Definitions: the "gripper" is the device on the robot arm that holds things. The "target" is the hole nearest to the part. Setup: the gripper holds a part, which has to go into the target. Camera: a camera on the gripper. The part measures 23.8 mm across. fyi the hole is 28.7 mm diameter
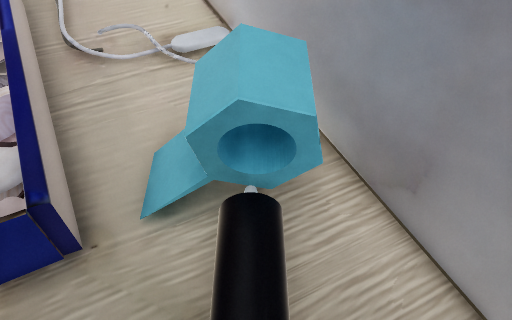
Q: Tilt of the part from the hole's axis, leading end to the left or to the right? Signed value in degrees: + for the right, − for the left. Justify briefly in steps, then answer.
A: Leading end at [250, 189]
30 mm back along its center line: [250, 255]
If it were straight, that would be at [250, 261]
The difference has a component of 0.3 px to the right
At about 2.9 px/mm, that's 0.3 / 2.9 = 0.1 mm
Its tail end leans asin(0.1 / 30) = 0° that way
Answer: 0
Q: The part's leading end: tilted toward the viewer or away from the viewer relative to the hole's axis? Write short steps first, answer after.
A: If it were straight, the part would be seen about 57° from end-on
It's seen about 49° from end-on
Its tail end leans 57 - 49 = 8° toward the viewer, so its leading end points away from the viewer
Answer: away
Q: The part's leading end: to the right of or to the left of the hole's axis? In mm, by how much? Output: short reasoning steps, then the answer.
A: Leading end at [250, 189], hole at [256, 150]
Gap along the axis ≈ 3.2 mm
Pushed straight in, it lands at [250, 182]
Its miss has a component of 5.7 px to the left
Scale that way ≈ 2.61 px/mm
Offset = 5.7 / 2.61 = 2.2 mm
Answer: 2.2 mm left
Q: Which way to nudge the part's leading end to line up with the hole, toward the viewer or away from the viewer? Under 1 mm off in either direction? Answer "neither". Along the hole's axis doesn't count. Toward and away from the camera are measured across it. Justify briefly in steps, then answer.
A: Leading end at [250, 189], hole at [256, 150]
Gap along the axis ≈ 3.2 mm
Pushed straight in, it lands at [250, 182]
Its miss has a component of 31.3 px away from the viewer
Scale that way ≈ 1.56 px/mm
Offset = 31.3 / 1.56 = 20.1 mm
Answer: toward
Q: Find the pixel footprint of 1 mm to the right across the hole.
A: 2.8
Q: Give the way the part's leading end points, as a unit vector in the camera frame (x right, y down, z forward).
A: [0.00, -0.70, 0.72]
